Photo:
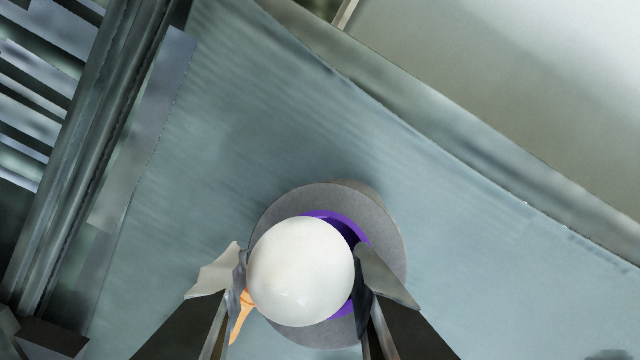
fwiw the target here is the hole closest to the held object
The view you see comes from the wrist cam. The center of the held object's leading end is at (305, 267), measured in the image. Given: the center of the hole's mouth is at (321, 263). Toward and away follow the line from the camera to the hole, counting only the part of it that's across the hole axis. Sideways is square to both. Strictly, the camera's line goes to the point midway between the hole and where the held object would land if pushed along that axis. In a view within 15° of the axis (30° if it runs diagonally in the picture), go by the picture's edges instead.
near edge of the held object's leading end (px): (351, 247)
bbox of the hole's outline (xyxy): [277, 216, 368, 312]
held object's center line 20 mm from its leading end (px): (287, 277)
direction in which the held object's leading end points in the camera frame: [0.24, 0.08, 0.97]
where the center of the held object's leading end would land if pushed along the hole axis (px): (316, 262)
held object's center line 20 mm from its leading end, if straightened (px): (287, 274)

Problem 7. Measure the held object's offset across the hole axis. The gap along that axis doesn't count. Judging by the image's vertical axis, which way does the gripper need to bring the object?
Down

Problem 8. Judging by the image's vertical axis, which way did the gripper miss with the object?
Up

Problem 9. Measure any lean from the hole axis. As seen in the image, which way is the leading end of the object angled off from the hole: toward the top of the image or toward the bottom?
top

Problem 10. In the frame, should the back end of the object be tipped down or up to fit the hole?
up

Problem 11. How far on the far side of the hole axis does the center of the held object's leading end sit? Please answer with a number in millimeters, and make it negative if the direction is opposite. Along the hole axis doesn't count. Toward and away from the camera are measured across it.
2.1

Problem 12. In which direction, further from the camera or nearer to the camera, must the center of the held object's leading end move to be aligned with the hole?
nearer
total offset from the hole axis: 2.4 mm
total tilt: 3°
